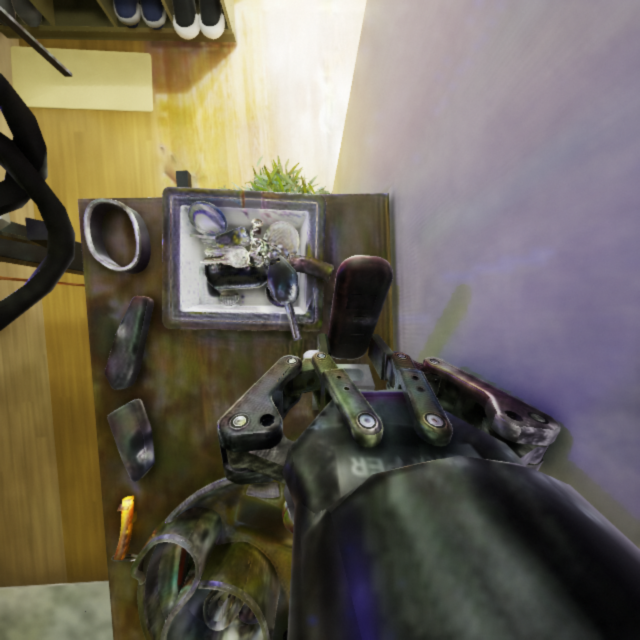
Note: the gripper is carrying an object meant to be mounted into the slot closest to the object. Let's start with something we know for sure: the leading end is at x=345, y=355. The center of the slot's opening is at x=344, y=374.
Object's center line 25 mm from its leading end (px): x=349, y=337
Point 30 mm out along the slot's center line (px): x=348, y=351
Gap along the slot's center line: 21.0 mm
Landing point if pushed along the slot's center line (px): x=342, y=371

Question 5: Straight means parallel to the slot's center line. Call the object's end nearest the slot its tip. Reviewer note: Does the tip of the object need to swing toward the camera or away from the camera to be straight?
The tip needs to swing 7.7° toward the camera.

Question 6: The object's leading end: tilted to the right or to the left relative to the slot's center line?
Left

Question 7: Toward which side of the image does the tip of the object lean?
Left
